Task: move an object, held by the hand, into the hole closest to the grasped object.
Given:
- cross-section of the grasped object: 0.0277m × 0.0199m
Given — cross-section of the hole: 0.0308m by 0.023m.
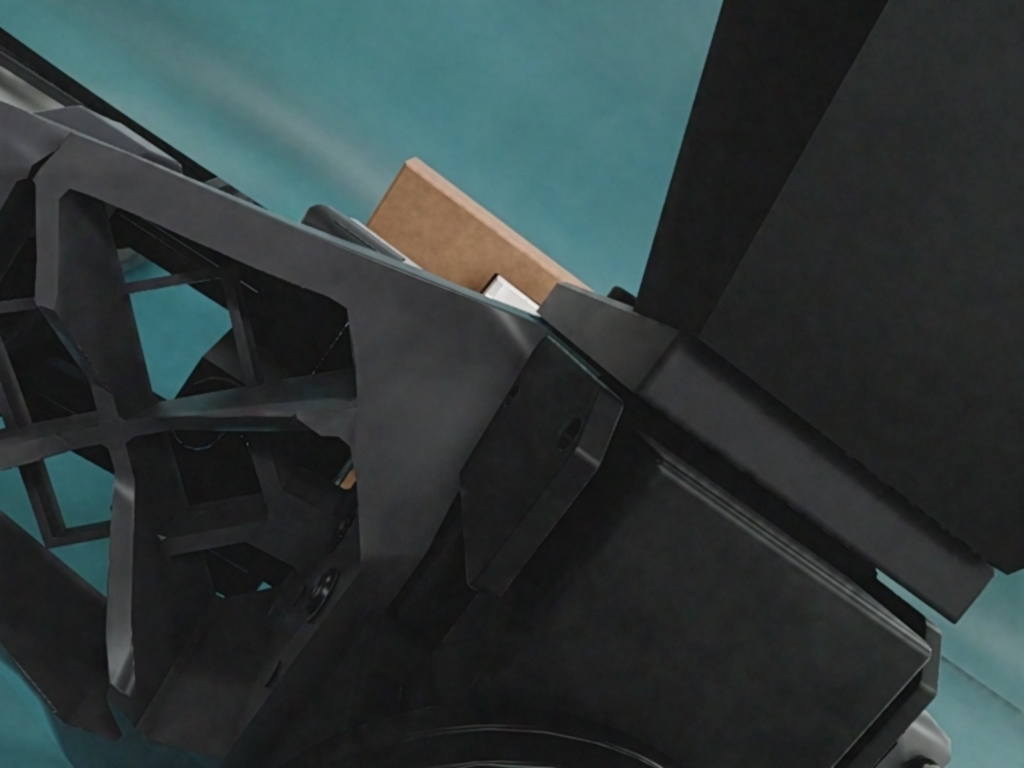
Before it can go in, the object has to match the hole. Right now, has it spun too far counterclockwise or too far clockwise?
clockwise
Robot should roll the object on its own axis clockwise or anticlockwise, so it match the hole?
anticlockwise
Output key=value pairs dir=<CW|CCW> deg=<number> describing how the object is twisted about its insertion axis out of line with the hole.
dir=CW deg=2
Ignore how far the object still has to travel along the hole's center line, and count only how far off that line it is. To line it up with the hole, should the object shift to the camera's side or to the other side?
the other side
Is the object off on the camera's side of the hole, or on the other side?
the camera's side
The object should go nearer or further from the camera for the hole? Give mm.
Further, 3 mm.
